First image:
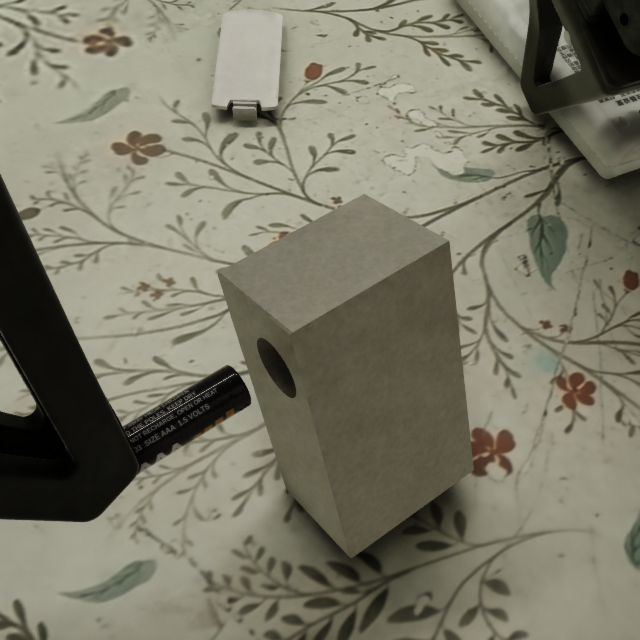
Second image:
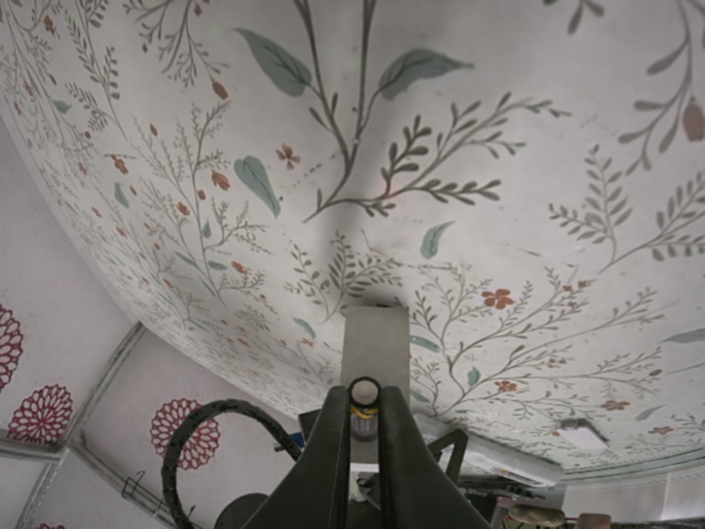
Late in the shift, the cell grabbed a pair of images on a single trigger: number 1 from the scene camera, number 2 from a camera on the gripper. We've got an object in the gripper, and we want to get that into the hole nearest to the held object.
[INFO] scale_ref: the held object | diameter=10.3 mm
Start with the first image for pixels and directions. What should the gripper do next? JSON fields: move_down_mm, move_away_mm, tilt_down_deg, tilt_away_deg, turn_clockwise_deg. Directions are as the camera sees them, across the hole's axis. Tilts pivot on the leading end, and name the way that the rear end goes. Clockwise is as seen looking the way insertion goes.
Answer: {"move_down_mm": 1.1, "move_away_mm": 1.1, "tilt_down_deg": 0, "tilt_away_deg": 0, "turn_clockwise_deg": 0}
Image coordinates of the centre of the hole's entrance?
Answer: [276, 368]
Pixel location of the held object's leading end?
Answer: [240, 383]
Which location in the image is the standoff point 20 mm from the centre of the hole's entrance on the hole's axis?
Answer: [200, 413]
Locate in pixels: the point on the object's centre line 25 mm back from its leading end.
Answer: [140, 443]
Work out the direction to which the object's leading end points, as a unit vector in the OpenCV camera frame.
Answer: [0.80, -0.48, 0.35]
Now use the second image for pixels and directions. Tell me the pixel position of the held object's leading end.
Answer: [364, 424]
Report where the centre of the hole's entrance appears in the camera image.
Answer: [365, 424]
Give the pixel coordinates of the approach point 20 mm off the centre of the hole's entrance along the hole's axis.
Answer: [365, 414]
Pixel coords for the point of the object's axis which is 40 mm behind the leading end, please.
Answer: [364, 395]
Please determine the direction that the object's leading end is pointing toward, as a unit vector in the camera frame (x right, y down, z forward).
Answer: [0.03, 0.62, 0.78]
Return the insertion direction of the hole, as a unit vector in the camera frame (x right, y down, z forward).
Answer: [0.03, 0.61, 0.79]
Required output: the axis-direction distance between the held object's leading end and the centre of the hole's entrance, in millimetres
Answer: 9 mm
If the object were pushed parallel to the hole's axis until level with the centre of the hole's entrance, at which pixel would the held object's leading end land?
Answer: [364, 428]
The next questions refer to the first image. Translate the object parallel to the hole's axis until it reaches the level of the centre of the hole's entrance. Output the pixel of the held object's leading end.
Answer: [274, 363]
